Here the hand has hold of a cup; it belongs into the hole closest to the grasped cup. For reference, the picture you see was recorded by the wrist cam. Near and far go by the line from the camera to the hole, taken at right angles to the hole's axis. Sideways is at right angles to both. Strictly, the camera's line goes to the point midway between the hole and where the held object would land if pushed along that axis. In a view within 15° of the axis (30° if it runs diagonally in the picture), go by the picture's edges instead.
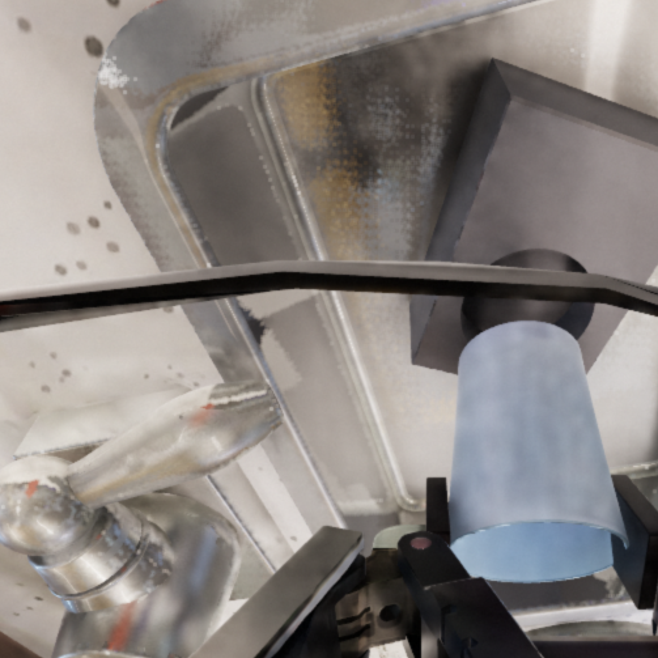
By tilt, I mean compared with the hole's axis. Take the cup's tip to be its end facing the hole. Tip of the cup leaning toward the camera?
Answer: Yes
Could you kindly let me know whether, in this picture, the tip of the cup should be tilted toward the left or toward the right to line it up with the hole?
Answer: The tip should be tilted toward the left.
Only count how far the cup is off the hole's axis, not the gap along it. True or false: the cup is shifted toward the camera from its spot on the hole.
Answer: False
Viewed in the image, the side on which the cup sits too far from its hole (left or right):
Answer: Left
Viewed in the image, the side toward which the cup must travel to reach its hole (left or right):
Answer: Right
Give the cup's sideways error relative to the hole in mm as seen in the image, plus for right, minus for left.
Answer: -6.5 mm
